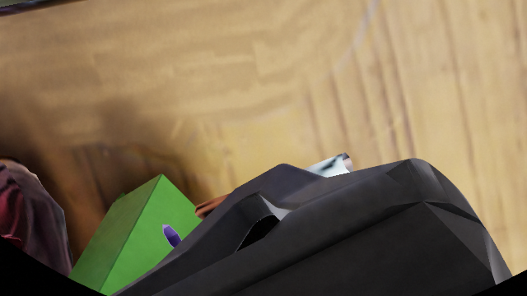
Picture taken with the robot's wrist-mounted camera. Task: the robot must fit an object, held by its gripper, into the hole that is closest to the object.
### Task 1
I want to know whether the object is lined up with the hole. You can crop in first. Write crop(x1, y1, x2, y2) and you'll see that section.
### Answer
crop(70, 136, 230, 296)
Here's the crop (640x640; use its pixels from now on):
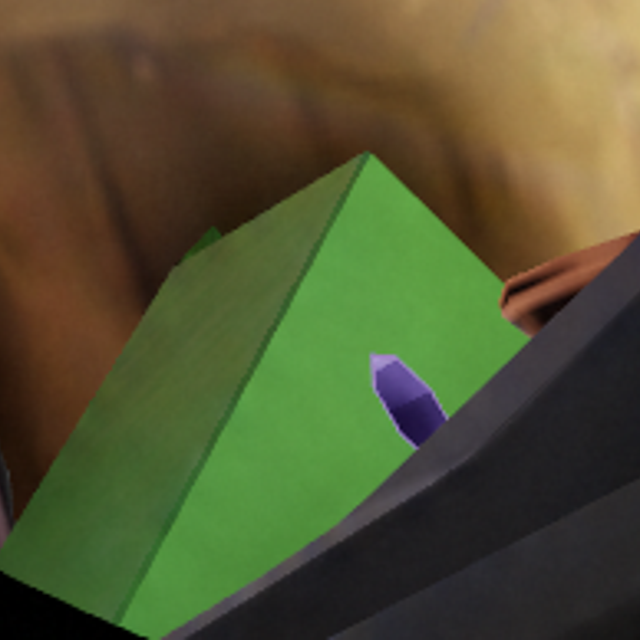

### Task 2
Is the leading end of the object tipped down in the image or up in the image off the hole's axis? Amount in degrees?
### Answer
5° up

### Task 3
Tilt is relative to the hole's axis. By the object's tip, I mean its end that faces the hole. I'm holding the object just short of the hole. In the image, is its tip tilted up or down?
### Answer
Up

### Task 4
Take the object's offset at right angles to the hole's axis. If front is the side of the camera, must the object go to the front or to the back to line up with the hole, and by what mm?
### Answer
To the back, 7.8 mm.

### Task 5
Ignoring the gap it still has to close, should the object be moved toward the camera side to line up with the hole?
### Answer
No
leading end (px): (519, 338)
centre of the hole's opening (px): (415, 411)
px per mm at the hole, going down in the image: 14.6
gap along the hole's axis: 16.8 mm
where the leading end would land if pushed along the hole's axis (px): (336, 433)
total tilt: 5°
